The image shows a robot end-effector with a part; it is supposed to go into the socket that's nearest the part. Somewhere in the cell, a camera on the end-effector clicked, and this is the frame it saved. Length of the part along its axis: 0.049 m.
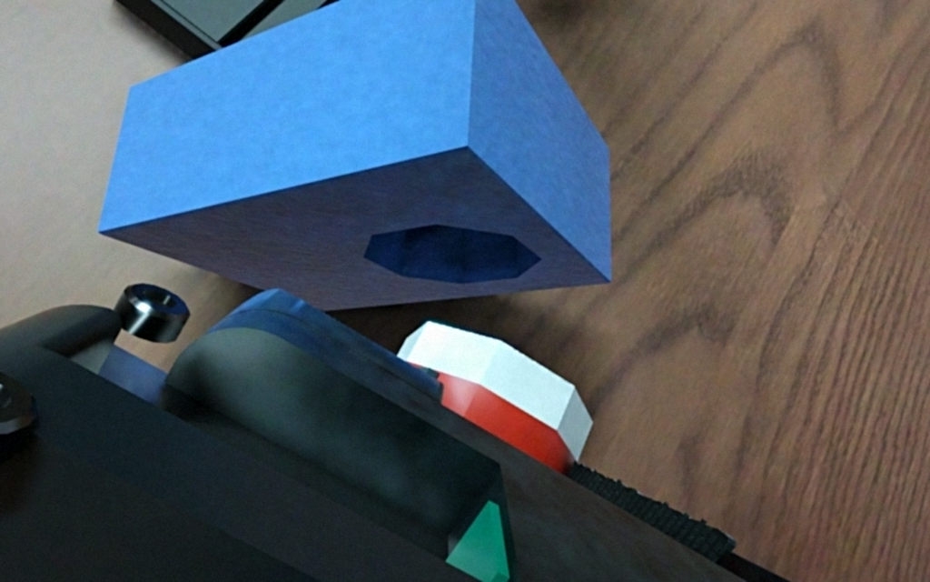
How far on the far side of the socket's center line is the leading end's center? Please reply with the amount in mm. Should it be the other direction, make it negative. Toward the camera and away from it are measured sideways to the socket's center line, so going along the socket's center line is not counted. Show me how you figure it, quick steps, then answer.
Leading end at x=497, y=377, socket at x=450, y=258
Gap along the axis ≈ 30.6 mm
Pushed straight in, it lands at x=502, y=242
Its miss has a component of 18.2 px nearer to the camera
Scale that way ≈ 1.41 px/mm
Offset = 18.2 / 1.41 = 12.9 mm
Final answer: -12.9
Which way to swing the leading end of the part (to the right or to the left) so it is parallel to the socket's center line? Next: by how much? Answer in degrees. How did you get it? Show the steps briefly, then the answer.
Leading end at x=497, y=377
10 mm back along its center line: x=477, y=419
If it were straight, that would be at x=495, y=425
The difference has a component of 18.8 px to the left
At about 4.82 px/mm, that's 18.8 / 4.82 = 3.9 mm
Its tail end leans asin(3.9 / 10) = 23° that way, so its leading end points to the right
Final answer: left, 23 deg
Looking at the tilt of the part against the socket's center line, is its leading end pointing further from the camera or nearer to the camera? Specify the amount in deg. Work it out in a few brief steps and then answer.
If it were straight, the part would be seen about 82° from end-on
It's seen about 73° from end-on
Its tail end leans 82 - 73 = 9° nearer to the camera, so its leading end points further from the camera
Final answer: further, 9 deg
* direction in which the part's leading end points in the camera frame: [0.43, -0.81, 0.39]
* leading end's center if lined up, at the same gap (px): x=443, y=382
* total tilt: 25 deg
